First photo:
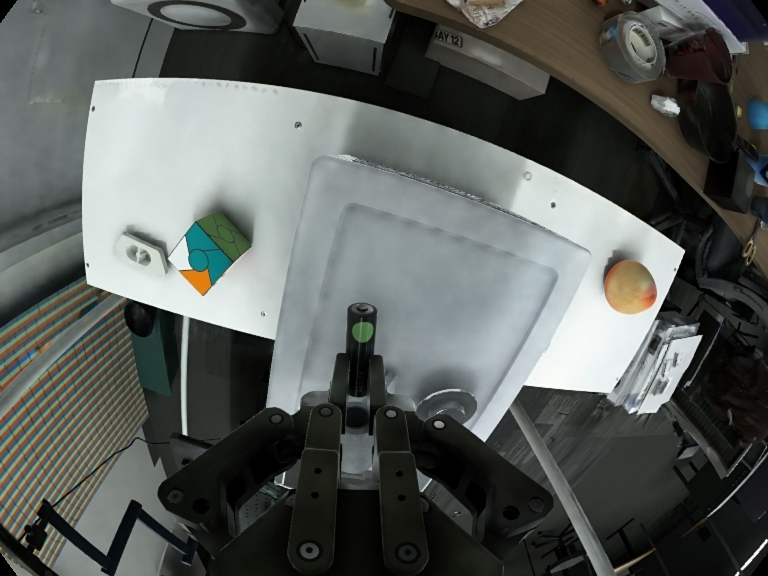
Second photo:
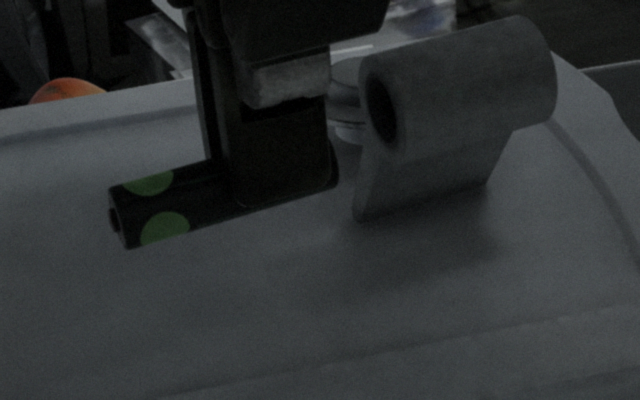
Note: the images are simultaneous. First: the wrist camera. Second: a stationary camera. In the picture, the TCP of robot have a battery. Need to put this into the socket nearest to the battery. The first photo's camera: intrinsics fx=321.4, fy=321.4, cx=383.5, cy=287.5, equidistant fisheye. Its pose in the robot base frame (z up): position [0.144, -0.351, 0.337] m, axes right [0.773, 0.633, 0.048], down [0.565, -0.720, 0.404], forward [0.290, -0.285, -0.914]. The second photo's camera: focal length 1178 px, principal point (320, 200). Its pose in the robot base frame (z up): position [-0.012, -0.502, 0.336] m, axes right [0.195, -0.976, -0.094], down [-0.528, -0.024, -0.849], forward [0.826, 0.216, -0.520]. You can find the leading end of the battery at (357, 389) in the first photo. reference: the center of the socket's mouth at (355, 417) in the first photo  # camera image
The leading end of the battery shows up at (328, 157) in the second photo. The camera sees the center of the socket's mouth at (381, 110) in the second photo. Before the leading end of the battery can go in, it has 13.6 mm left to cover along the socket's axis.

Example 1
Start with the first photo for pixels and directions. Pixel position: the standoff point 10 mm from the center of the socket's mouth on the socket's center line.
(356, 404)
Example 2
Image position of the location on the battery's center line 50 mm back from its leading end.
(362, 307)
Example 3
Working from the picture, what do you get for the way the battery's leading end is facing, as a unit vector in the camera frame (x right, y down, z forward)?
[-0.09, 0.91, 0.40]
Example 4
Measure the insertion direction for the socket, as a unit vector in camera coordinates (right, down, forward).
[-0.09, 0.91, 0.40]
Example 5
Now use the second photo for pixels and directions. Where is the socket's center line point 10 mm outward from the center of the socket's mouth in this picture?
(340, 122)
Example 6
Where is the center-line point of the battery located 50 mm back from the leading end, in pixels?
(113, 220)
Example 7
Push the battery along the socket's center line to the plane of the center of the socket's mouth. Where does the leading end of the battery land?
(383, 141)
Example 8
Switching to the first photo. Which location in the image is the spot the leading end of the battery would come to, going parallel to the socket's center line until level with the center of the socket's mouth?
(356, 407)
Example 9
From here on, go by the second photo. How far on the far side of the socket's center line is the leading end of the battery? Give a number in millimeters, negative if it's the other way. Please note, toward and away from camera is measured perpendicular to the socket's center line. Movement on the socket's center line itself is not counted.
+4
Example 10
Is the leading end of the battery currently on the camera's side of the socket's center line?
No
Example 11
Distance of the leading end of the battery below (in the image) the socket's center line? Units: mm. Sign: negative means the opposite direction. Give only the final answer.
+7
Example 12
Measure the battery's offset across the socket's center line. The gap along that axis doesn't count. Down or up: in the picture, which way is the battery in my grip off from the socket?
down
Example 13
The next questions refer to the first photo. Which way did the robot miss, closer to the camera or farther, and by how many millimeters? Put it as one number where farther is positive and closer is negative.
+8 mm
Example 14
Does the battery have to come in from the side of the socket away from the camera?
Yes
